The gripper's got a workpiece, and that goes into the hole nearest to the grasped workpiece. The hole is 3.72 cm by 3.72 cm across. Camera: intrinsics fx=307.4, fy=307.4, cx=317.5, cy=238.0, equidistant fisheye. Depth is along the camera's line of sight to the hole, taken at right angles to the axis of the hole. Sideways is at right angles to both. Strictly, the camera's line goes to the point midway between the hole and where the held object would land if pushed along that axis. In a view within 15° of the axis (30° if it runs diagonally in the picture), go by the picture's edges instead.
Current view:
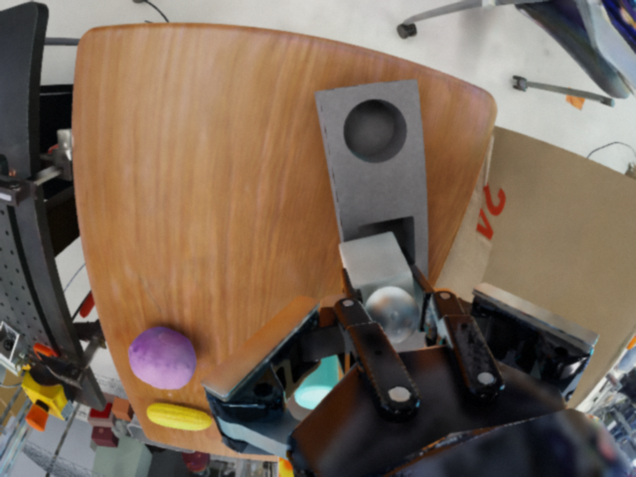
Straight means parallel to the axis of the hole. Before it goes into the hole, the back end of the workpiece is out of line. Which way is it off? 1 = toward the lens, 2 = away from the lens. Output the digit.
1
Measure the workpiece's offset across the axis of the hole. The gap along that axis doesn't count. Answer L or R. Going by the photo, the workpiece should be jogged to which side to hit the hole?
R
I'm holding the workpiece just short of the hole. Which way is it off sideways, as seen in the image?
Left.
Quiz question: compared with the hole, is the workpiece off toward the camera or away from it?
Away from it
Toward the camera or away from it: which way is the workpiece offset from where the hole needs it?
Away
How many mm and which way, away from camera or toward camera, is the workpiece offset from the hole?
2.2 mm away from the camera.
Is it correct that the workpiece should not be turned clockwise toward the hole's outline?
No
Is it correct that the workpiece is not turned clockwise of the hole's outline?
Yes
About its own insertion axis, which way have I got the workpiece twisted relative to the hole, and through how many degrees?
Counterclockwise, through 3 degrees.
